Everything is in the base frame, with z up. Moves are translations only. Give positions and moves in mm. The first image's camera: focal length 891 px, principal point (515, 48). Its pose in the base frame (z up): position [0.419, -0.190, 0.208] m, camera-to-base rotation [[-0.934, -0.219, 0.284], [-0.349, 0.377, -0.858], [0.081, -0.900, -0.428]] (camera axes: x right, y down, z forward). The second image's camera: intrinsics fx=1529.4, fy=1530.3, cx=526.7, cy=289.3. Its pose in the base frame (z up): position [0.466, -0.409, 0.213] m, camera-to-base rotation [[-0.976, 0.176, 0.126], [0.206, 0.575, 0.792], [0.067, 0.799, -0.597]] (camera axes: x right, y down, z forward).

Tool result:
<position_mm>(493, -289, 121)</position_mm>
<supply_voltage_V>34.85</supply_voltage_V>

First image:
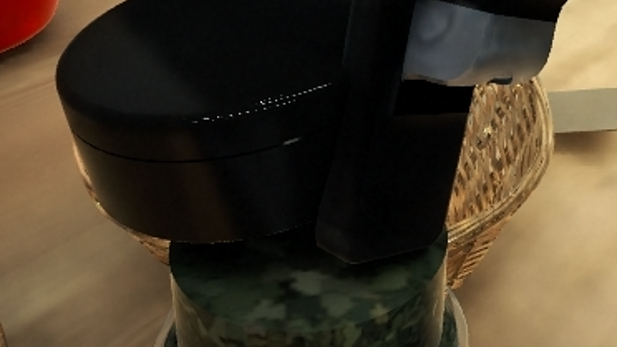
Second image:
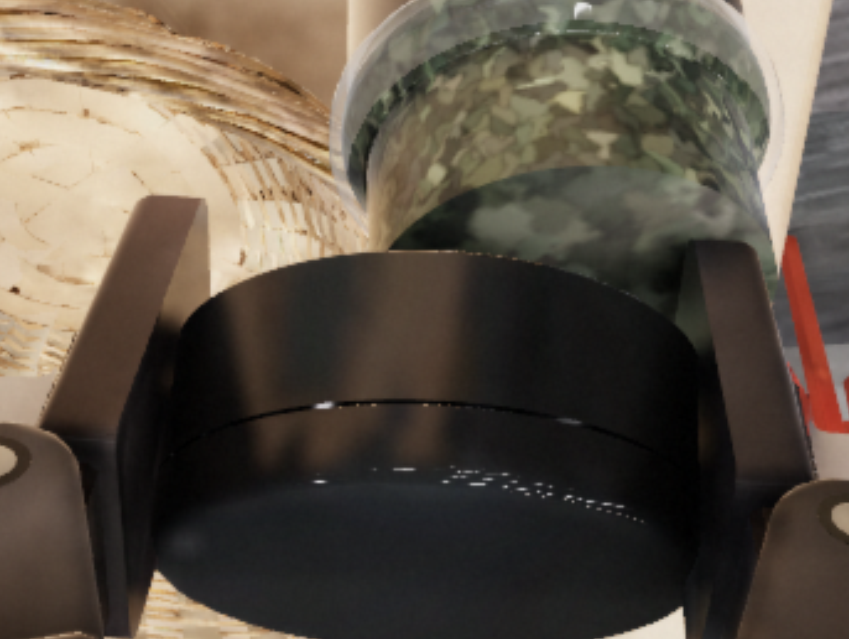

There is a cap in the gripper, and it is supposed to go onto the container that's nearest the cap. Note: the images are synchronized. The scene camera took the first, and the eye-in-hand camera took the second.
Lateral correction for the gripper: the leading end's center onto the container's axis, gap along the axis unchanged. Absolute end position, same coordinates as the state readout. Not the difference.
(480, -283, 121)
